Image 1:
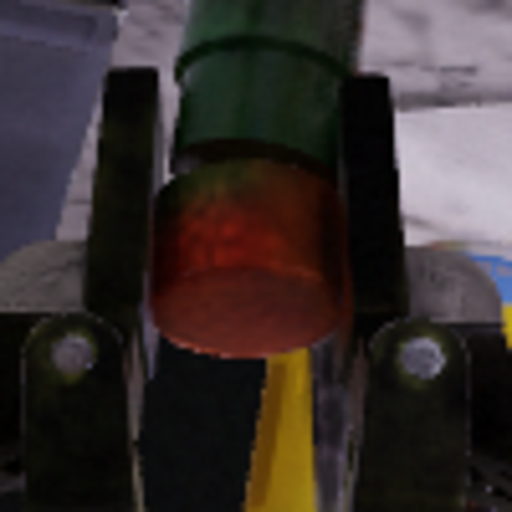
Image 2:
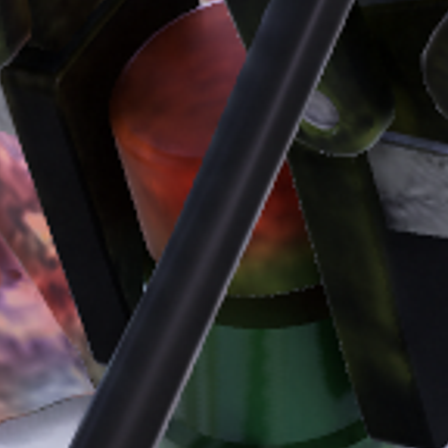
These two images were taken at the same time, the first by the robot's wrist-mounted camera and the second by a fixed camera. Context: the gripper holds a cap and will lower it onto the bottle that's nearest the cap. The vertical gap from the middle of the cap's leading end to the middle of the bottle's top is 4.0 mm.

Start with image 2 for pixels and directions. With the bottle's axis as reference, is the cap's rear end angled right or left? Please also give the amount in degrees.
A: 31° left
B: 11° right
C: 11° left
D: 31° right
C
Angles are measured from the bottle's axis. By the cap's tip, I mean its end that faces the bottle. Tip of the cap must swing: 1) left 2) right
1
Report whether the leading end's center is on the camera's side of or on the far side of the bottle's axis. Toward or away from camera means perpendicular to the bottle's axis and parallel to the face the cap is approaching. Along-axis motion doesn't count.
far side
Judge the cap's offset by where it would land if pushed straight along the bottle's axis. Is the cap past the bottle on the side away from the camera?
Yes
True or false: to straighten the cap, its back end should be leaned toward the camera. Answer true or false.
false
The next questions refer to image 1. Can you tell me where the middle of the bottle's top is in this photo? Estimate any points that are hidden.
(253, 178)
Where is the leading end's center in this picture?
(247, 213)
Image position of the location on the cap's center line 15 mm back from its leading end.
(247, 315)
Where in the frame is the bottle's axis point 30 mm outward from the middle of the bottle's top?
(221, 400)
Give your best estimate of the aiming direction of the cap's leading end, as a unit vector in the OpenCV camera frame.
[0.04, -0.87, 0.50]
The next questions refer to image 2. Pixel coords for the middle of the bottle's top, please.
(265, 255)
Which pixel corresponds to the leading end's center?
(283, 204)
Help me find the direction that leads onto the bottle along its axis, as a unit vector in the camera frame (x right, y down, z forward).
[0.01, 0.80, 0.61]
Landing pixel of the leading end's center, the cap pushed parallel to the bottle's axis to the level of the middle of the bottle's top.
(284, 241)
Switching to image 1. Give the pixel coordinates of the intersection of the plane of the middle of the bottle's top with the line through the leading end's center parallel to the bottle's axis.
(250, 185)
